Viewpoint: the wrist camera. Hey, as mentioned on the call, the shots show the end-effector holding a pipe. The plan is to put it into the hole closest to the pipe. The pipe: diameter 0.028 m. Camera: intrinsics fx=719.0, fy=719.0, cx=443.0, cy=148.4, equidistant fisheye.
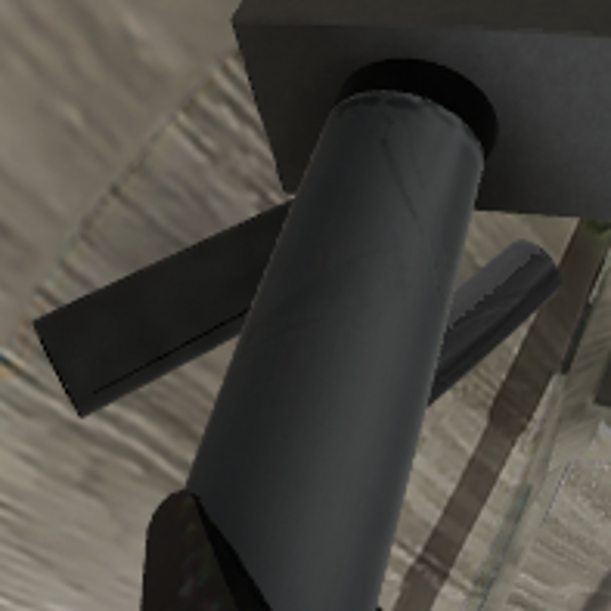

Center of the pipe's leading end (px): [403, 147]
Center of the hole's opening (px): [415, 123]
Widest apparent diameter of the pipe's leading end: 162 px
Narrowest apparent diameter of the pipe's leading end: 100 px
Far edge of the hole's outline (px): [401, 175]
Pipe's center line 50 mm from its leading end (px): [317, 422]
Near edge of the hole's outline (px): [431, 61]
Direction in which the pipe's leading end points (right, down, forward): [0.21, -0.75, 0.63]
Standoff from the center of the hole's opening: 4.8 mm
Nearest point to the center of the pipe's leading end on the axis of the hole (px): [410, 142]
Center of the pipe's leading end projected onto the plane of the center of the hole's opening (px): [409, 127]
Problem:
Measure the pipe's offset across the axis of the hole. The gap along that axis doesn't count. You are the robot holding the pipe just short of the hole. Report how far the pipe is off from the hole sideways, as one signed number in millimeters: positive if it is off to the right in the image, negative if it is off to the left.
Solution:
-0.8 mm
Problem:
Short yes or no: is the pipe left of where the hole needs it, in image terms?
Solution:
Yes
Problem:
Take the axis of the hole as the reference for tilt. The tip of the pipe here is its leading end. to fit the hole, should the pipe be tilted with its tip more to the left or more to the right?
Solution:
left
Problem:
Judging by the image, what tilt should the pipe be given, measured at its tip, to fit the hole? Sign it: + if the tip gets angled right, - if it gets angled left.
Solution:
-2°
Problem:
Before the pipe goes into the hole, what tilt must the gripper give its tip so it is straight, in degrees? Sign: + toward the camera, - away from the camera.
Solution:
-5°
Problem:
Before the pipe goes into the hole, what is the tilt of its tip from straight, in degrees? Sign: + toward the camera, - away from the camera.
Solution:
+5°
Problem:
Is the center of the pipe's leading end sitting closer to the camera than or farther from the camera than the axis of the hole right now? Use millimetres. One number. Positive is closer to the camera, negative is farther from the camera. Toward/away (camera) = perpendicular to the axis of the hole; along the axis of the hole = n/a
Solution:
-1.4
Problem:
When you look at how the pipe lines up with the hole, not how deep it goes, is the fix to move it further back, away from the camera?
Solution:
No
